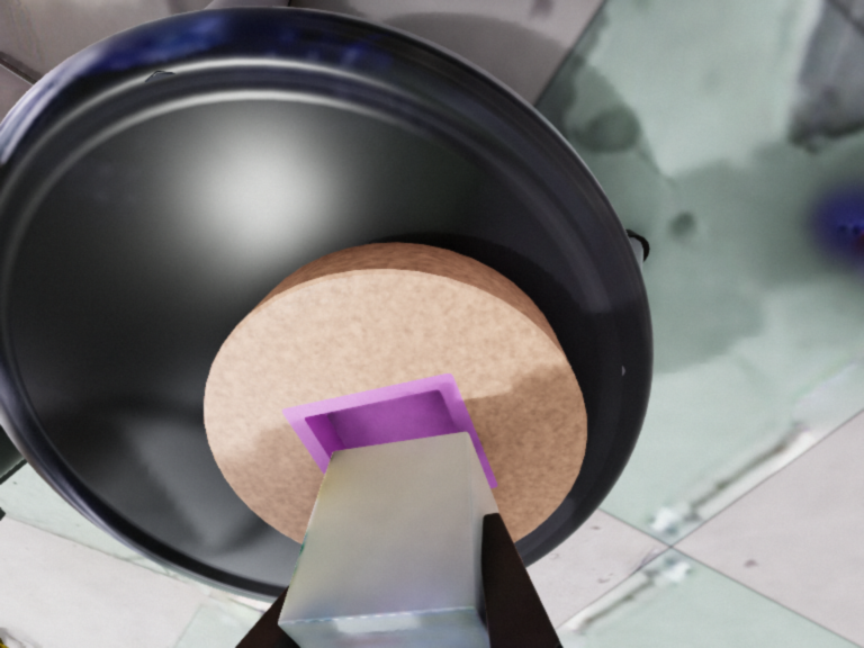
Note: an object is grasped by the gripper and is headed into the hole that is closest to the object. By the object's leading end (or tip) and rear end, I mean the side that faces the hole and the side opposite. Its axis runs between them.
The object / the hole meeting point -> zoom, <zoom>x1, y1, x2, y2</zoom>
<zoom>210, 248, 610, 648</zoom>
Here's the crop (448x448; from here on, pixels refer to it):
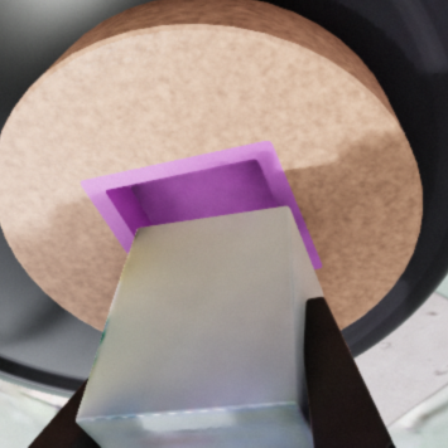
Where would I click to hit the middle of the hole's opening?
[206, 226]
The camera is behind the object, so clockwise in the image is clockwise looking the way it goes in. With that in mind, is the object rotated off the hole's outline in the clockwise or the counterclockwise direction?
It's rotated off in the clockwise direction.
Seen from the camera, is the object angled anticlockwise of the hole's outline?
No
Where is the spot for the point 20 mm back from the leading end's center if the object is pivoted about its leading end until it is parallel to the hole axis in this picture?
[227, 334]
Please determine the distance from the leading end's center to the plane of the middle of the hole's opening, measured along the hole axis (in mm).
11.6
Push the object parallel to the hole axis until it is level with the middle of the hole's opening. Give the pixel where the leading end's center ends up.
[236, 228]
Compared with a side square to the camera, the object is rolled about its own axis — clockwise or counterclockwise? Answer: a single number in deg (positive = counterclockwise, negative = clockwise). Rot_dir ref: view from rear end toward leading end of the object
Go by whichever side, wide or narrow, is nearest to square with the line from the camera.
21
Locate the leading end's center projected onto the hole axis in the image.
[200, 259]
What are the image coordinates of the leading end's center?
[233, 261]
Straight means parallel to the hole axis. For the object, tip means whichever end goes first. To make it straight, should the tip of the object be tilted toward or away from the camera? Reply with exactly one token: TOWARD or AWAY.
AWAY
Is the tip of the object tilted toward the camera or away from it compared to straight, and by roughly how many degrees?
Toward the camera, 4°
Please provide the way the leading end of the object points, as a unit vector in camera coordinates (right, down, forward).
[0.05, -0.50, 0.87]
